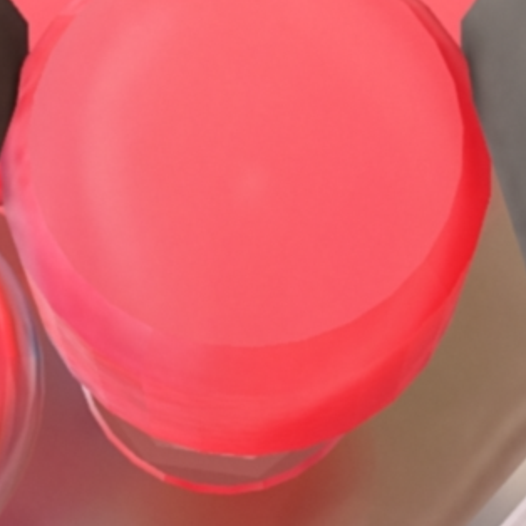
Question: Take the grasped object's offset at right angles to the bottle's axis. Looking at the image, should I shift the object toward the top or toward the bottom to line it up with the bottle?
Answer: Shift it toward the bottom of the image.
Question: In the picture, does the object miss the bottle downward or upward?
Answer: It misses upward in the picture.
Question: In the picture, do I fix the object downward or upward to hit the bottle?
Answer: Fix it downward in the picture.
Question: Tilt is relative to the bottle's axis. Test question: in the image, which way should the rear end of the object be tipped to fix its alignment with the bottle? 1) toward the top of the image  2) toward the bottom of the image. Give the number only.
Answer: 2
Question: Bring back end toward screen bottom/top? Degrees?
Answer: Toward screen bottom, 14°
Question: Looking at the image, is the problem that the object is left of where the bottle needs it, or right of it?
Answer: It's right of it.
